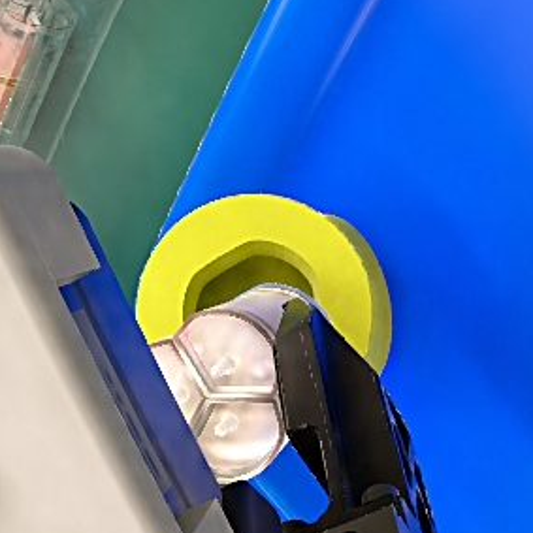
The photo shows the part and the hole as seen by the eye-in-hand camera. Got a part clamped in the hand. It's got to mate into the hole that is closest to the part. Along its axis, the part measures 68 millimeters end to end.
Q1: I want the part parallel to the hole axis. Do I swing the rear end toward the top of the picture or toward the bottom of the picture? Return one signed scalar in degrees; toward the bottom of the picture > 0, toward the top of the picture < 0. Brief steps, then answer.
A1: Leading end at [268, 356]
50 mm back along its center line: [223, 386]
If it were straight, that would be at [265, 356]
The difference has a component of 29.8 px toward the bottom of the picture
At about 4.81 px/mm, that's 29.8 / 4.81 = 6.2 mm
Its rear end leans asin(6.2 / 50) = 7° that way, so its leading end points toward the top of the picture
Final answer: -7
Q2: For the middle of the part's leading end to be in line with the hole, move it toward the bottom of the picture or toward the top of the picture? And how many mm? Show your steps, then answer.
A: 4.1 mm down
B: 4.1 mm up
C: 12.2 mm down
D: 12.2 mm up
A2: Leading end at [268, 356], hole at [254, 311]
Gap along the axis ≈ 9.4 mm
Pushed straight in, it lands at [268, 356]
Its miss has a component of 44.7 px toward the bottom of the picture
Scale that way ≈ 3.66 px/mm
Offset = 44.7 / 3.66 = 12.2 mm
Final answer: D
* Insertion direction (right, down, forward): [-0.02, -0.03, 1.00]
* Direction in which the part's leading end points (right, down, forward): [0.16, -0.15, 0.98]
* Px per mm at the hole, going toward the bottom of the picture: 3.7
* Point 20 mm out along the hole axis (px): [252, 307]
